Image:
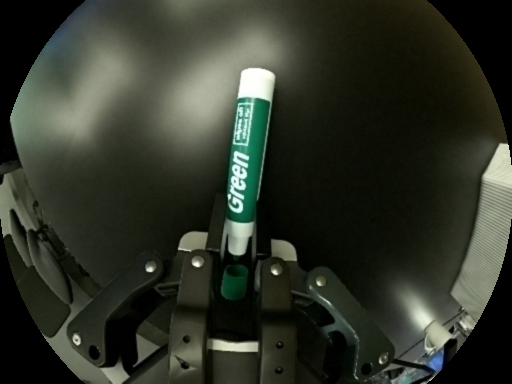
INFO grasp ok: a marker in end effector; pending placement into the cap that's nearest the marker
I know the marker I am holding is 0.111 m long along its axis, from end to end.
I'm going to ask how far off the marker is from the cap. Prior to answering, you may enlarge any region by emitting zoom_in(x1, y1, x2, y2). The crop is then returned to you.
zoom_in(180, 200, 280, 300)
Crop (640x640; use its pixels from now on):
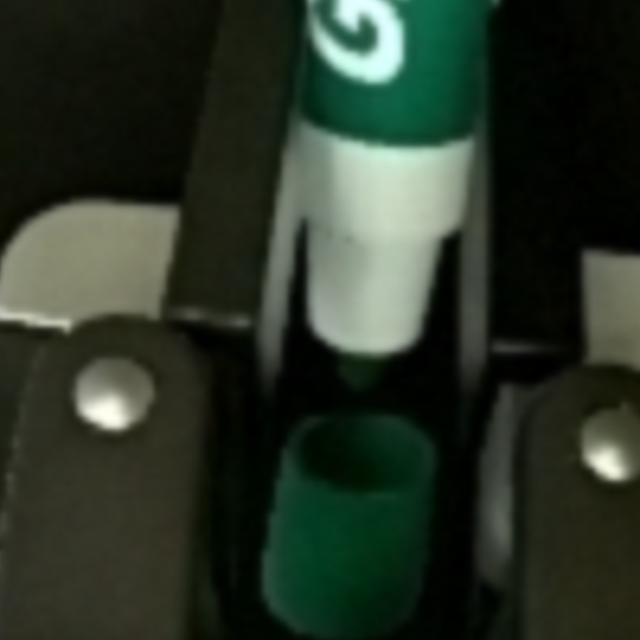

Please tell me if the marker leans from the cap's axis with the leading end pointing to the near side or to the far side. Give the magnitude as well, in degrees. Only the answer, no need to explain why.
0 degrees

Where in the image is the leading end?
(360, 381)

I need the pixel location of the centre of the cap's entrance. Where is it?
(361, 450)

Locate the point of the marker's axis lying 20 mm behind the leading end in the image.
(377, 210)

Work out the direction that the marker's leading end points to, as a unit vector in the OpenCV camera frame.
[-0.13, 0.96, 0.24]

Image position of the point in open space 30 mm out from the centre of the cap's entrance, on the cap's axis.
(383, 206)

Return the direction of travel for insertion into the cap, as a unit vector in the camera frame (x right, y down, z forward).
[-0.12, 0.96, 0.25]

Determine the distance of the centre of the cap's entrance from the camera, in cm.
12.4 cm

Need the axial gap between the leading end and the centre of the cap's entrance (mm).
10 mm

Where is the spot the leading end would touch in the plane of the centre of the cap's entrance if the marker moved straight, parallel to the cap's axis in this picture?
(354, 453)

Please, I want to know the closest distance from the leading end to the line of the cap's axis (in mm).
1 mm
